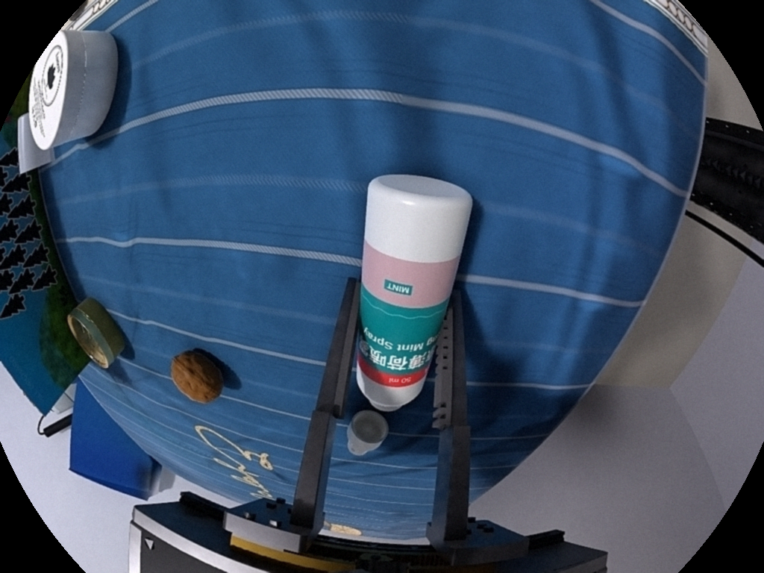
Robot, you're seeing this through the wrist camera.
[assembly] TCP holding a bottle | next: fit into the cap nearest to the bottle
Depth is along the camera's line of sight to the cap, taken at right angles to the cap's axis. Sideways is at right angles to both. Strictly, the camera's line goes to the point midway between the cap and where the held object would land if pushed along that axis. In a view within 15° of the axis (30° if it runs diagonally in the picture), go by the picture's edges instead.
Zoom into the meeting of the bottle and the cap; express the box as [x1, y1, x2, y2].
[300, 260, 490, 450]
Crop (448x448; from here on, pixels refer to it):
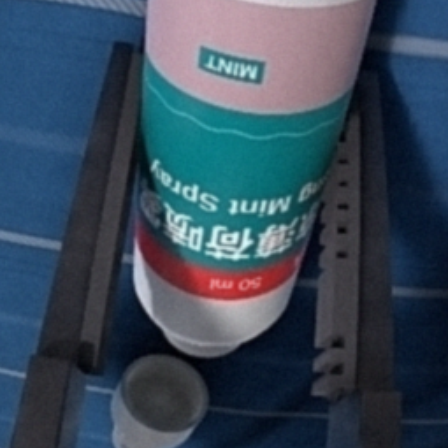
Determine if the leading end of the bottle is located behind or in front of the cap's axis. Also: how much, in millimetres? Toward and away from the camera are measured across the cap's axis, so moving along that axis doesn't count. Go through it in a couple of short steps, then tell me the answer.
Leading end at (204, 320), cap at (165, 392)
Gap along the axis ≈ 35.2 mm
Pushed straight in, it lands at (165, 387)
Its miss has a component of 4.5 px away from the viewer
Scale that way ≈ 3.07 px/mm
Offset = 4.5 / 3.07 = 1.5 mm
Answer: 1.5 mm behind
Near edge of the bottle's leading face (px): (186, 353)
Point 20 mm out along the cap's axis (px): (186, 357)
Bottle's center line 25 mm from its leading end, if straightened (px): (241, 255)
